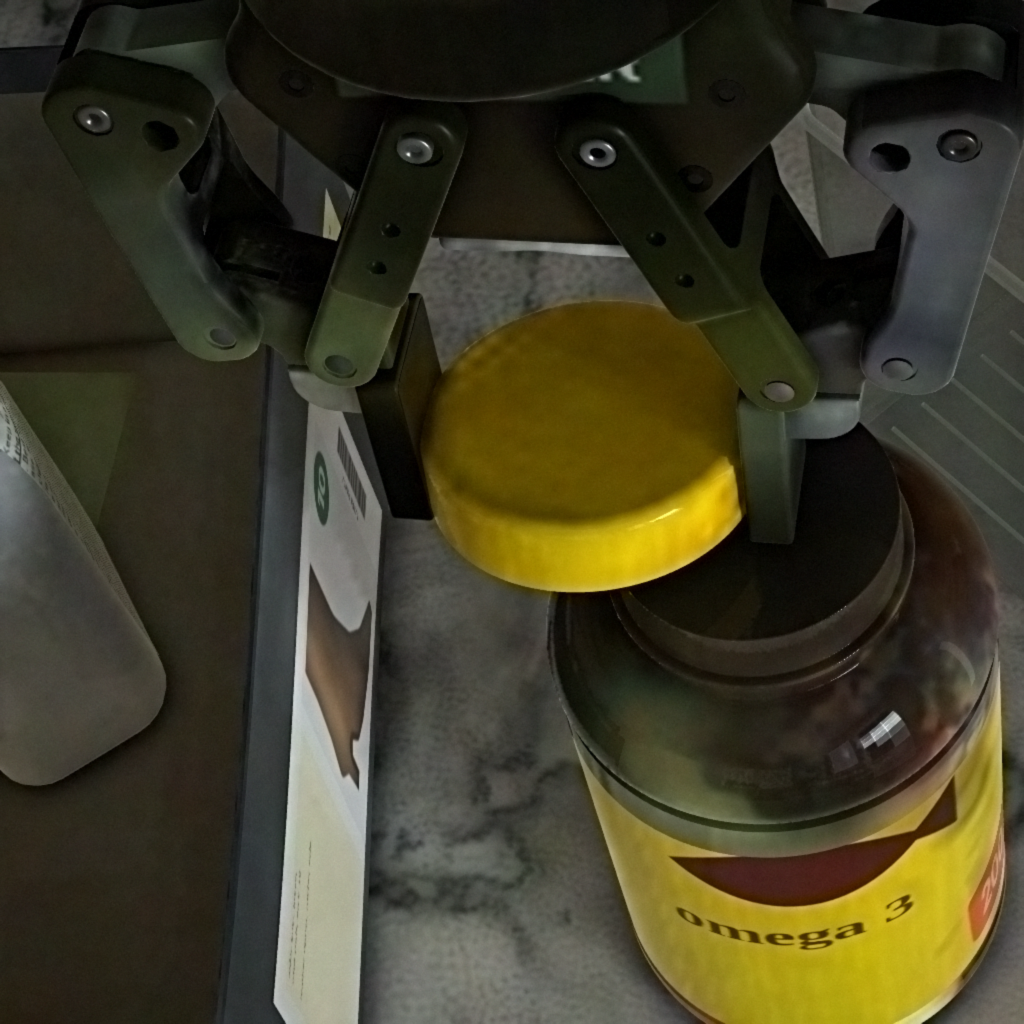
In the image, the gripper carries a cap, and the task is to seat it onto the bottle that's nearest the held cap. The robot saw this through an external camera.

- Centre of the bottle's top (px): (753, 512)
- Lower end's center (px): (595, 470)
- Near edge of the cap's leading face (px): (621, 591)
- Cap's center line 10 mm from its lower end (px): (589, 428)
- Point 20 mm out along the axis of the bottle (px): (741, 449)
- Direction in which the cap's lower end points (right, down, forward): [0.13, 0.69, 0.71]
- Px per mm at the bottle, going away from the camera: 5.1
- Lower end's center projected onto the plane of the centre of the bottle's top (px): (601, 493)
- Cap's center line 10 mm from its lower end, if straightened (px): (587, 439)
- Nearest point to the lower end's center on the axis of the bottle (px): (749, 489)
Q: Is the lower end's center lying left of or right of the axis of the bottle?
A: Left
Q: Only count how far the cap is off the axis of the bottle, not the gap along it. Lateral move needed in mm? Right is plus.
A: 24.4 mm
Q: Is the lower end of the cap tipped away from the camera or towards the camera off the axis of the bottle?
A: Towards
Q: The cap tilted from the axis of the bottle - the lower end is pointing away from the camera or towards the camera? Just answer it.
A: Towards
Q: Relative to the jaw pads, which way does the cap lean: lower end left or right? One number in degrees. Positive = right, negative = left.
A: +1
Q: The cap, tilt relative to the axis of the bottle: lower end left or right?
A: Left
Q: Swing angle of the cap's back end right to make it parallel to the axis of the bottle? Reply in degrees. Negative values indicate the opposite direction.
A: -4
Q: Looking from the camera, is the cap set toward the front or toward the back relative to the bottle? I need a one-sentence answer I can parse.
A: It is set toward the back.
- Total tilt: 13°
